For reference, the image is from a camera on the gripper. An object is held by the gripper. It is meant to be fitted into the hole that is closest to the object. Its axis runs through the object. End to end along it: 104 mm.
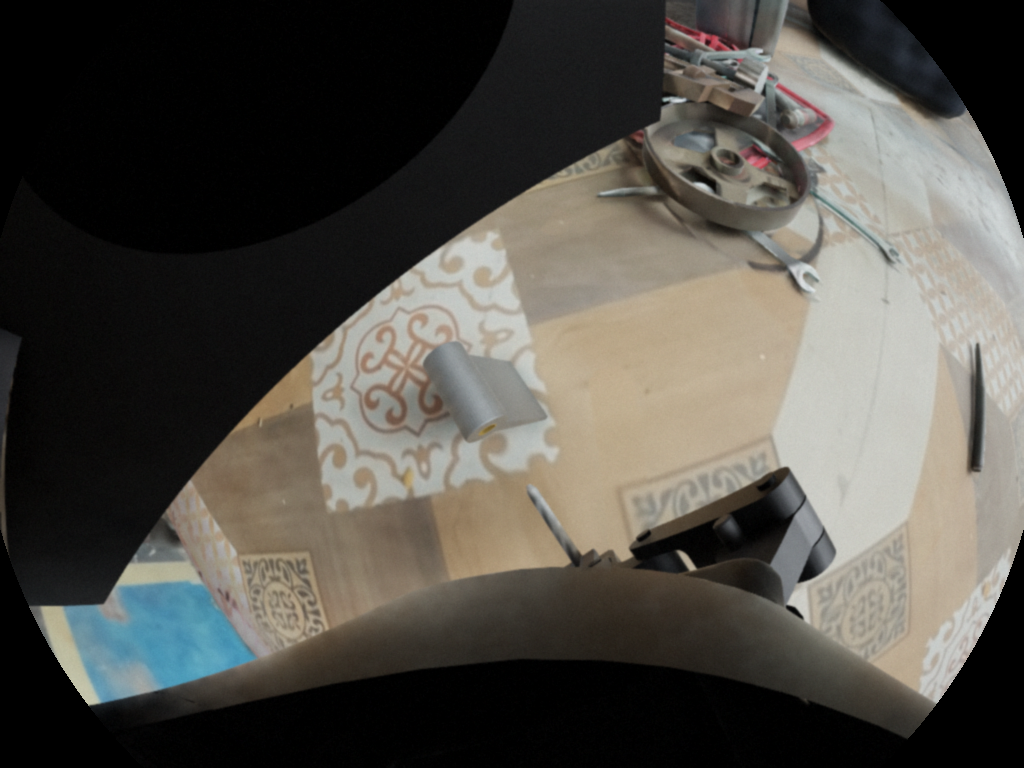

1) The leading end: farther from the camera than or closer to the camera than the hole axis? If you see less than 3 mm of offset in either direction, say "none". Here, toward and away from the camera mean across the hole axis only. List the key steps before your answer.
Leading end at (528, 485), hole at (487, 429)
Gap along the axis ≈ 32.7 mm
Pushed straight in, it lands at (491, 427)
Its miss has a component of 0.3 px closer to the camera
Scale that way ≈ 0.51 px/mm
Offset = 0.3 / 0.51 = 0.6 mm
=> none

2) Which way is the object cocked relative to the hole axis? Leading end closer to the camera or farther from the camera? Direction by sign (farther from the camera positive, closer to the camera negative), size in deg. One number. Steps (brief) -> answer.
If it were straight, the object would be seen about 87° from end-on
It's seen about 81° from end-on
Its tail end leans 87 - 81 = 6° closer to the camera, so its leading end points farther from the camera
=> +6

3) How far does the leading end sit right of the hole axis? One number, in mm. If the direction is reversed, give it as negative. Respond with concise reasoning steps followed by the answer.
Leading end at (528, 485), hole at (487, 429)
Gap along the axis ≈ 32.7 mm
Pushed straight in, it lands at (491, 427)
Its miss has a component of 4.7 px right
Scale that way ≈ 2.09 px/mm
Offset = 4.7 / 2.09 = 2.2 mm
=> +2.2
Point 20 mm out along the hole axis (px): (509, 464)
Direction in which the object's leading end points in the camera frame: [-0.52, -0.76, 0.39]
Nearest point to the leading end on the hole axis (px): (524, 487)
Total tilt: 5°
